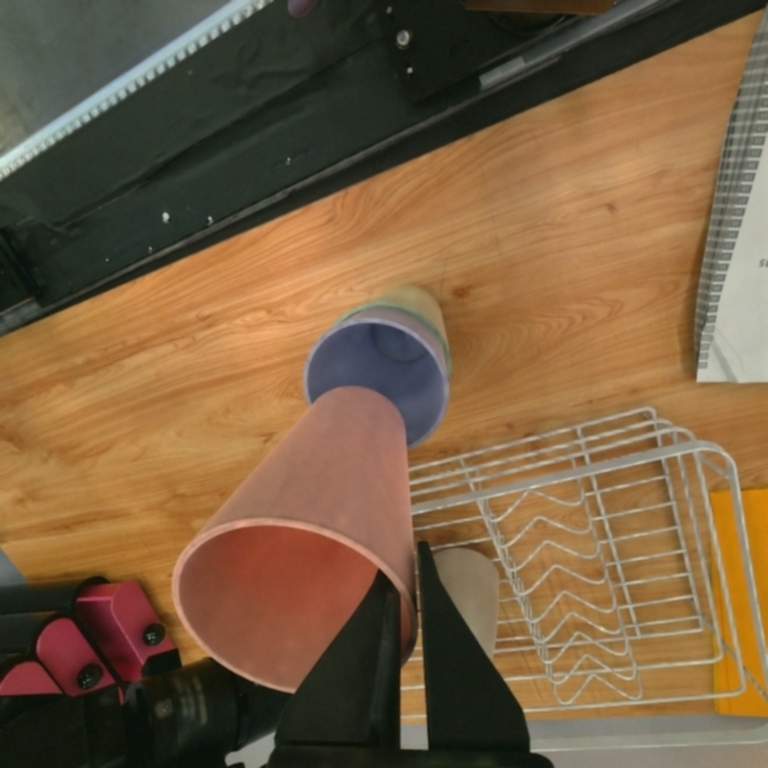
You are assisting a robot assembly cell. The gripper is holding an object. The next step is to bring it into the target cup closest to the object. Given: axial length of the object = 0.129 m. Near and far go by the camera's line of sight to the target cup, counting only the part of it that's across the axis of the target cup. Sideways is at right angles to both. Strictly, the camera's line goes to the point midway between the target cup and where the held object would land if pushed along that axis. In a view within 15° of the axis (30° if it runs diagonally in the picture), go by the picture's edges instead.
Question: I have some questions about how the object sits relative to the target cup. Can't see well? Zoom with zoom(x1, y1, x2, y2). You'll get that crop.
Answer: zoom(150, 280, 570, 700)
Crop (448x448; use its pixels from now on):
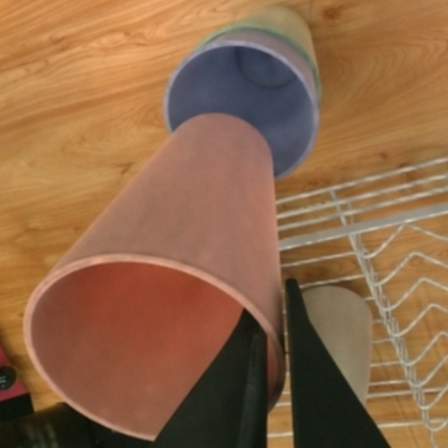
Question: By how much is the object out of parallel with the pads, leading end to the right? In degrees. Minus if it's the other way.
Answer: 3
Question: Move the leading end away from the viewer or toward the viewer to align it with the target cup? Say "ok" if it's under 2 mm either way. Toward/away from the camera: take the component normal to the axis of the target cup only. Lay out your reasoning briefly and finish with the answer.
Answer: Leading end at (219, 159), target cup at (238, 118)
Gap along the axis ≈ 2.9 mm
Pushed straight in, it lands at (220, 157)
Its miss has a component of 43.0 px away from the viewer
Scale that way ≈ 1.54 px/mm
Offset = 43.0 / 1.54 = 27.9 mm
Answer: toward
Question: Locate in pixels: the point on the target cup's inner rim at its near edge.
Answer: (270, 53)
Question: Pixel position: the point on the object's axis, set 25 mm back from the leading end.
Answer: (211, 183)
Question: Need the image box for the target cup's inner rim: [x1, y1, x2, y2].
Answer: [168, 46, 312, 181]
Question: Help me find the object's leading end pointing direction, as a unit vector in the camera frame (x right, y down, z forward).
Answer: [0.11, -0.42, 0.90]
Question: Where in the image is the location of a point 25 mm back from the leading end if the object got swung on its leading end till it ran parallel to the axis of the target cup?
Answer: (208, 182)
